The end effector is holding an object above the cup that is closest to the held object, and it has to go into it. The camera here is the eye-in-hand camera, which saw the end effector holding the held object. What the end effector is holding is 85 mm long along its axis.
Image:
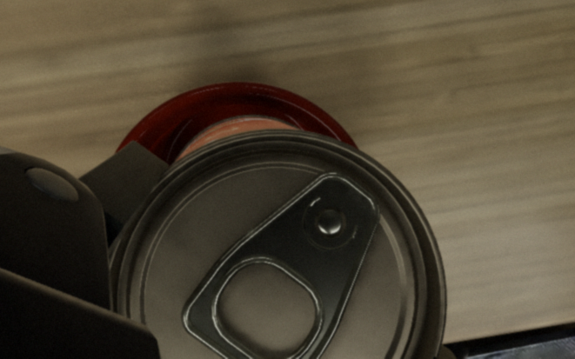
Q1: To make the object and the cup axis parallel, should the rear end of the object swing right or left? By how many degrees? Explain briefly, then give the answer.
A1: Leading end at [251, 201]
50 mm back along its center line: [262, 244]
If it were straight, that would be at [251, 260]
The difference has a component of 10.1 px right
At about 4.61 px/mm, that's 10.1 / 4.61 = 2.2 mm
Its rear end leans asin(2.2 / 50) = 3° that way, so its leading end points left
Answer: 3° left
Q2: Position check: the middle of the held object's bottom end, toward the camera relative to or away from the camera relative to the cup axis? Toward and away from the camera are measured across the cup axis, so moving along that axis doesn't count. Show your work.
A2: Leading end at [251, 201], cup at [238, 224]
Gap along the axis ≈ 8.5 mm
Pushed straight in, it lands at [251, 194]
Its miss has a component of 30.1 px toward the camera
Scale that way ≈ 3.06 px/mm
Offset = 30.1 / 3.06 = 9.8 mm
Answer: Toward
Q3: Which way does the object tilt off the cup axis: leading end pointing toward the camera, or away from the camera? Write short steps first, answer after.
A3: If it were straight, the object would be seen about 14° from end-on
It's seen about 11° from end-on
Its rear end leans 14 - 11 = 3° toward the camera, so its leading end points away from the camera
Answer: Away
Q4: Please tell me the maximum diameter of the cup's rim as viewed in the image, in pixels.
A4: 259
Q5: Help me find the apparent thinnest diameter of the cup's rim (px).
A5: 251
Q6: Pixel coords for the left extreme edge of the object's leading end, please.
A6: [163, 198]
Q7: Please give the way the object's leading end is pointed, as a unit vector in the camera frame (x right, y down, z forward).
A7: [-0.09, 0.03, 1.00]
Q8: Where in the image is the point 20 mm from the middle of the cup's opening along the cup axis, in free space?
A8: [236, 245]
